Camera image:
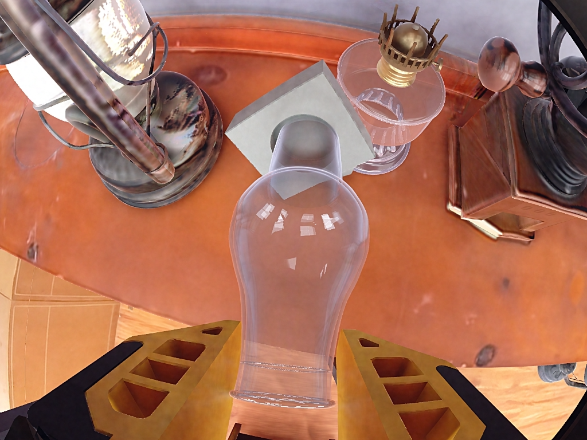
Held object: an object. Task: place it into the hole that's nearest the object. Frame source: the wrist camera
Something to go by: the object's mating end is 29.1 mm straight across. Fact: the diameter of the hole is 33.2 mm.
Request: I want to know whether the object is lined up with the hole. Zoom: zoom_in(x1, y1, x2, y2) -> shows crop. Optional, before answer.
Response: zoom_in(130, 20, 470, 360)
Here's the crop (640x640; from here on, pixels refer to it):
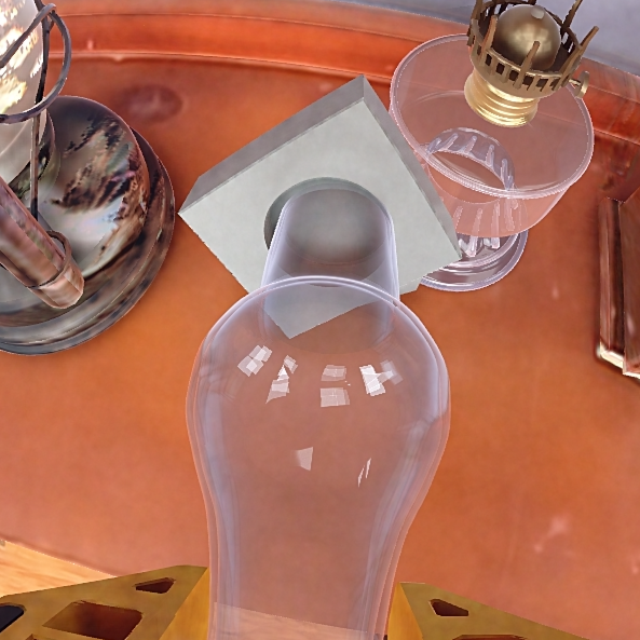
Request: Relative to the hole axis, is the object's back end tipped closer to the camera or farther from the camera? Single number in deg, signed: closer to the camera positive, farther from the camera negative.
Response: -14.2
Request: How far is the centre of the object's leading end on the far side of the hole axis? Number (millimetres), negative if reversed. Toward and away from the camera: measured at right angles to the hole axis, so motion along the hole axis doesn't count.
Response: -7
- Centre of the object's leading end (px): x=335, y=227
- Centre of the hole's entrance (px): x=327, y=235
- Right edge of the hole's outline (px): x=391, y=241
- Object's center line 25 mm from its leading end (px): x=328, y=307
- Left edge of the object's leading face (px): x=278, y=222
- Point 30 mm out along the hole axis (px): x=320, y=304
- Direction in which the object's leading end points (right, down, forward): [0.09, -0.85, 0.52]
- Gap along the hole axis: 7 mm
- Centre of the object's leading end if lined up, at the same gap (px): x=326, y=250
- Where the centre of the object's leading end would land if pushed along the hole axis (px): x=337, y=213
